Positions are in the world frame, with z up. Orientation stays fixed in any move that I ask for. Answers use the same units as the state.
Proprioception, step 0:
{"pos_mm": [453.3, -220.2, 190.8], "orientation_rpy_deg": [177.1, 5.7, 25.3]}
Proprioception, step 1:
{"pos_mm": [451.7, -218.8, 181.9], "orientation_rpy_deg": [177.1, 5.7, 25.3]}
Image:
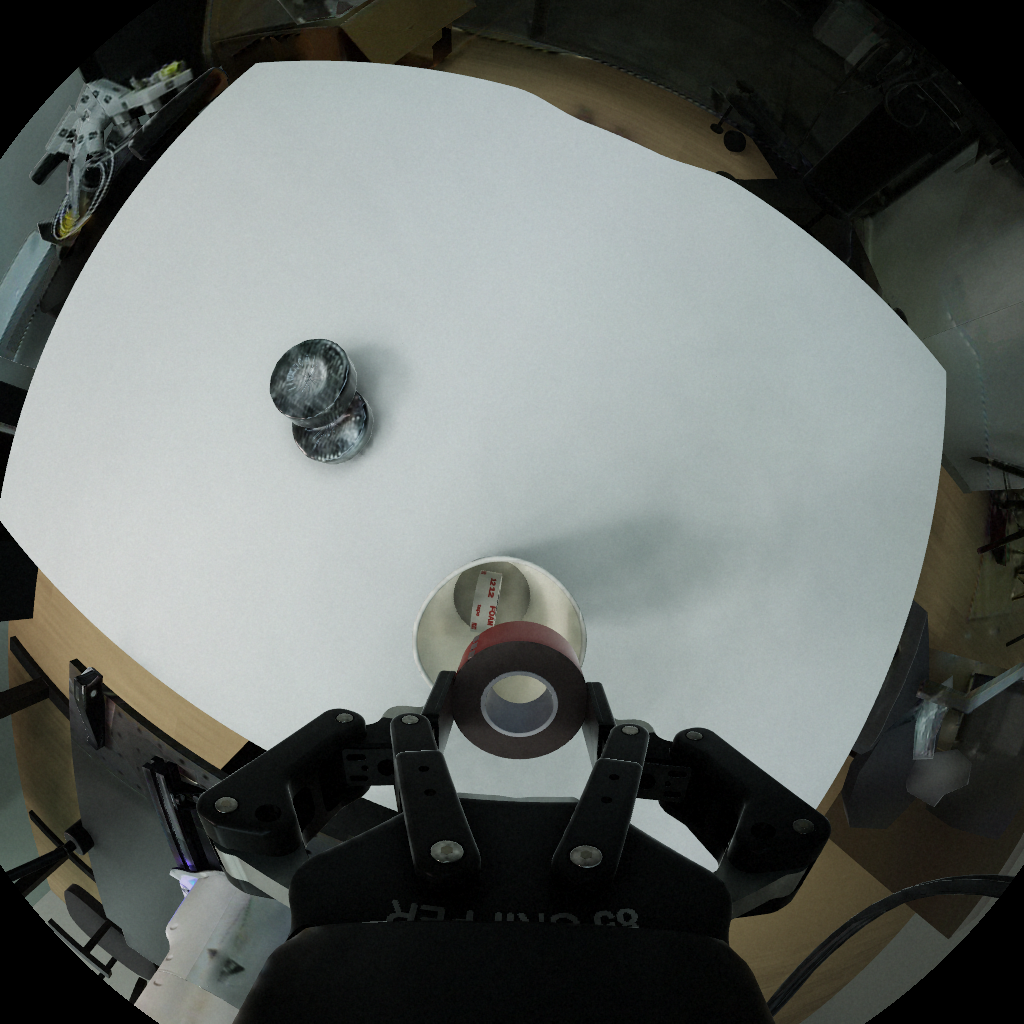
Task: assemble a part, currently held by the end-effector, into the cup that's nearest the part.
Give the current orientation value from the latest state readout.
[177.1, 5.7, 25.3]
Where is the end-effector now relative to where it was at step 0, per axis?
[-1.6, 1.4, -8.9]
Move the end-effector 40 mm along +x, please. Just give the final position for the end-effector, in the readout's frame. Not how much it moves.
[491.7, -218.8, 181.9]
